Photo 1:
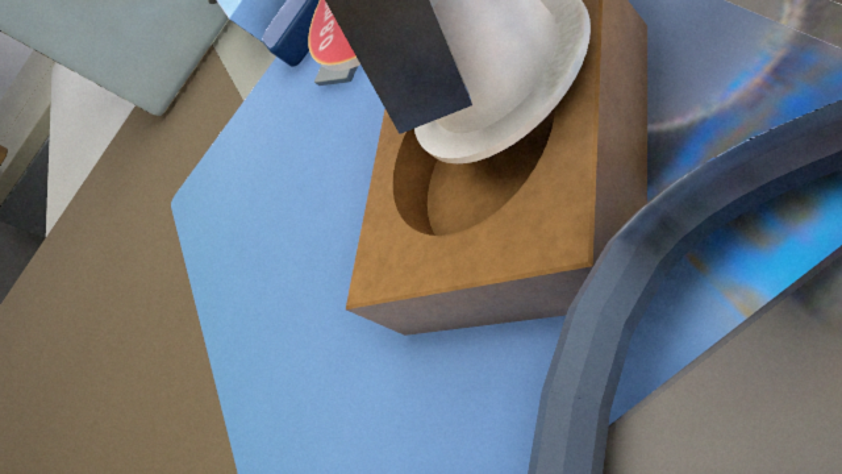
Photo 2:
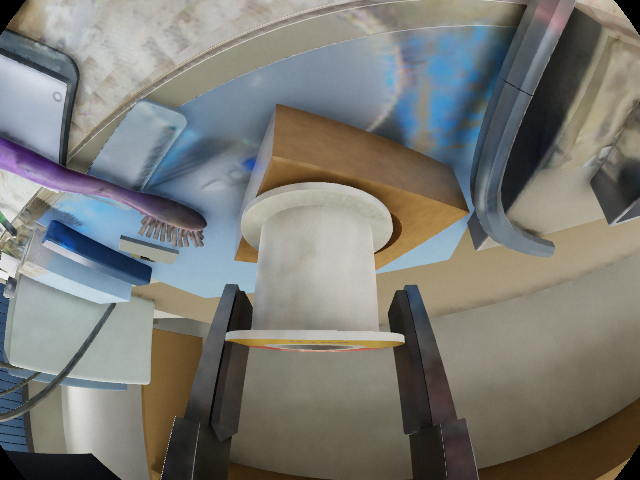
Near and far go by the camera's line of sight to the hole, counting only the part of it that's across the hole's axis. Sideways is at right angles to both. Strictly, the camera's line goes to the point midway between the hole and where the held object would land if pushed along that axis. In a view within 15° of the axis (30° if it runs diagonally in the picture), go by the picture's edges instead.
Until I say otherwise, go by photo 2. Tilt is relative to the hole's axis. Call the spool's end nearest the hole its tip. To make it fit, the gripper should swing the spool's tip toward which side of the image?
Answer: Left

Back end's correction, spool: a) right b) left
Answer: a

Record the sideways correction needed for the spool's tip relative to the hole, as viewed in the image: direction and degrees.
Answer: Left, 4°

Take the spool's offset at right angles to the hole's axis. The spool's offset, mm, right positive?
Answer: -7.4 mm

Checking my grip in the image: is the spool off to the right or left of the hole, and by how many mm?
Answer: Left, 7.4 mm

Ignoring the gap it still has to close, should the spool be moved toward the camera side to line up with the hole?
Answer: No

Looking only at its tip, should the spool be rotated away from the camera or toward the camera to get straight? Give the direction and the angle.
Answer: Toward the camera, 2°

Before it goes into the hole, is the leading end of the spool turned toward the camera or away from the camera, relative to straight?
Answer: away
